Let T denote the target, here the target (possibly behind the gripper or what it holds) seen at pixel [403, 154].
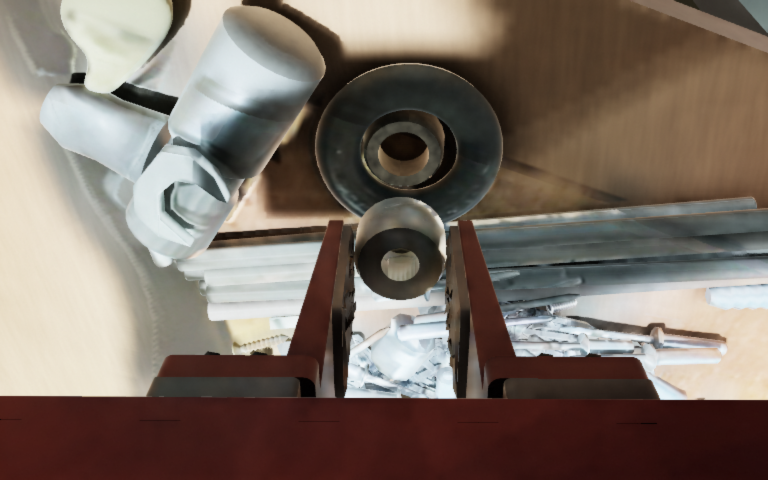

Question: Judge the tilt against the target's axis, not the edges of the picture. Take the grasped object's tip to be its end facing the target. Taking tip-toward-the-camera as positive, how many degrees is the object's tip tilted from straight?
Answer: -7.4 degrees

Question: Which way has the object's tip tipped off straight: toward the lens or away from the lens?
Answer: Away from the lens, by 7.4°.

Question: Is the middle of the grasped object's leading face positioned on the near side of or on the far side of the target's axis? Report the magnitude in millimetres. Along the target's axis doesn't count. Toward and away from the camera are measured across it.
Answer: Far side, 9.0 mm

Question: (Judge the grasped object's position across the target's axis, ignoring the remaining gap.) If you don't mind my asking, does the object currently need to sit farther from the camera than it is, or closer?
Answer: closer

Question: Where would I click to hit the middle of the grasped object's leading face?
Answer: (400, 236)

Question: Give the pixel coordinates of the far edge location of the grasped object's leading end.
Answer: (399, 274)

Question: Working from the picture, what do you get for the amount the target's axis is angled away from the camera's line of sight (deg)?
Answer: 30.6°

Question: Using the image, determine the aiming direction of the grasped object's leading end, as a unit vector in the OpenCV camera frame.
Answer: [0.03, -0.49, 0.87]

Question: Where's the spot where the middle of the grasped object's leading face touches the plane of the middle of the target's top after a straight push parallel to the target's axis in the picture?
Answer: (402, 182)

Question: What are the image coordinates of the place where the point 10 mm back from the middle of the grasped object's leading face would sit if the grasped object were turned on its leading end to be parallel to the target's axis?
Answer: (400, 260)

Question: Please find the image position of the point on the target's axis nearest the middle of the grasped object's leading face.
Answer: (401, 207)
